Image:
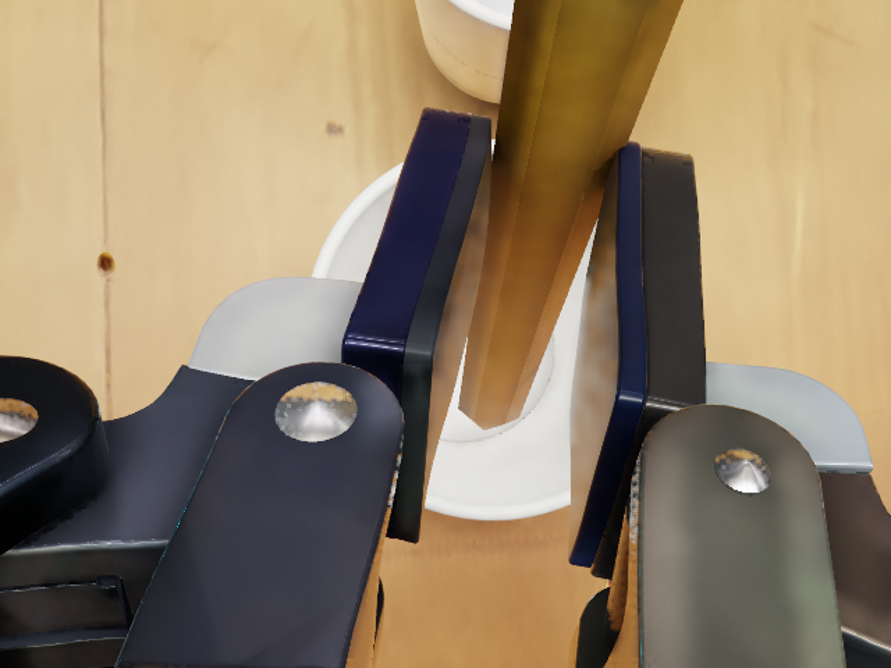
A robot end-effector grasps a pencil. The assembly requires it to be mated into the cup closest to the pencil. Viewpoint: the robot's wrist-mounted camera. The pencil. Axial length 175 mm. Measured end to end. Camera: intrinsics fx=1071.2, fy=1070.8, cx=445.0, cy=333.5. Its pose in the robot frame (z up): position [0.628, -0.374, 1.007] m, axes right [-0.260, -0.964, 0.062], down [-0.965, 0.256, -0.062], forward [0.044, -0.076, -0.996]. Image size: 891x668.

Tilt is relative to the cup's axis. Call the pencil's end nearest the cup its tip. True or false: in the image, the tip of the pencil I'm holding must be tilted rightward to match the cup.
False

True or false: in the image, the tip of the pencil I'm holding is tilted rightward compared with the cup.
True

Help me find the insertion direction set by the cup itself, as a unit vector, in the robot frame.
[0.00, 0.00, -1.00]

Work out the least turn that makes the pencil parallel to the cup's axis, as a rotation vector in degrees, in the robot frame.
[-1, -14, 0]

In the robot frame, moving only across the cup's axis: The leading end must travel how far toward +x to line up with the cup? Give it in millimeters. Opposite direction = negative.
20.6

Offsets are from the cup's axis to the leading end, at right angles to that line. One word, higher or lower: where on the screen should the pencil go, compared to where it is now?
higher

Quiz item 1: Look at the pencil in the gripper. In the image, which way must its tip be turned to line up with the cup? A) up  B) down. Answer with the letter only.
A

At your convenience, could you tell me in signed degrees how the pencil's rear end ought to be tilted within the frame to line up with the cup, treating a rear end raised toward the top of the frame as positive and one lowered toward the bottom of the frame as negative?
-14°

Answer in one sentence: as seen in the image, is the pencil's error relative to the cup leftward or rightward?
Its error is leftward.
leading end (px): (484, 429)
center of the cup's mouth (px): (496, 329)
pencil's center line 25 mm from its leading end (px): (491, 402)
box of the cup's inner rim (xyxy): [318, 151, 673, 507]
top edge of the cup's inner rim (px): (496, 151)
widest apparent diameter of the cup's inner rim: 357 px
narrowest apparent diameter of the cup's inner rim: 353 px
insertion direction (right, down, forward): [-0.06, 0.06, 1.00]
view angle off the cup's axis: 7°
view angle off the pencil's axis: 12°

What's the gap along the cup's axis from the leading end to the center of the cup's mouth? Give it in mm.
Can't tell exactly from nearly end-on: probably 9 to 35 mm. A side view would settle it.
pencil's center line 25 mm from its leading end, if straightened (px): (497, 433)
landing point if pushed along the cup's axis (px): (475, 427)
